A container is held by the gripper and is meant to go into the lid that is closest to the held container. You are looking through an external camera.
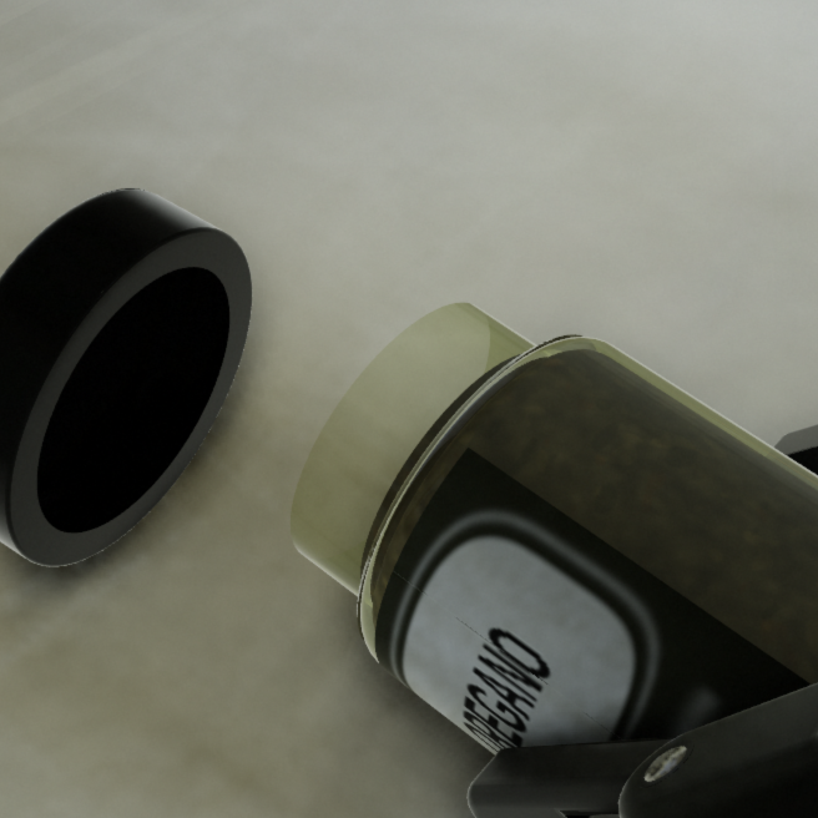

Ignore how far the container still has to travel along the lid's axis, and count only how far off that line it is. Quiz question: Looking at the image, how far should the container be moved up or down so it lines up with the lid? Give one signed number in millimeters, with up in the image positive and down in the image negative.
-12 mm
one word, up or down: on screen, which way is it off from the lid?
up
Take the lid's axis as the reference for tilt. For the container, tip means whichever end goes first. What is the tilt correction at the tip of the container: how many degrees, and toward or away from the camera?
2.6° toward the camera
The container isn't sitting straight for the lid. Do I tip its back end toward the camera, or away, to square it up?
Away
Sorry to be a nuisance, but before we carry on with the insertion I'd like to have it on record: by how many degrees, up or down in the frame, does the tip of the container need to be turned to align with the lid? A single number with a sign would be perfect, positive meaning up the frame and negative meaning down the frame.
-4.9°
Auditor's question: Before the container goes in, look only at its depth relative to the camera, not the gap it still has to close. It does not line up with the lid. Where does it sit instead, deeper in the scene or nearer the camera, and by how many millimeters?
Deeper in the scene, 7 mm
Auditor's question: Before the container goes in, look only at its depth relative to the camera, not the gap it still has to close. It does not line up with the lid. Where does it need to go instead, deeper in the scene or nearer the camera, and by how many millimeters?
Nearer the camera, 7 mm
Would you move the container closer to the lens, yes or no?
Yes
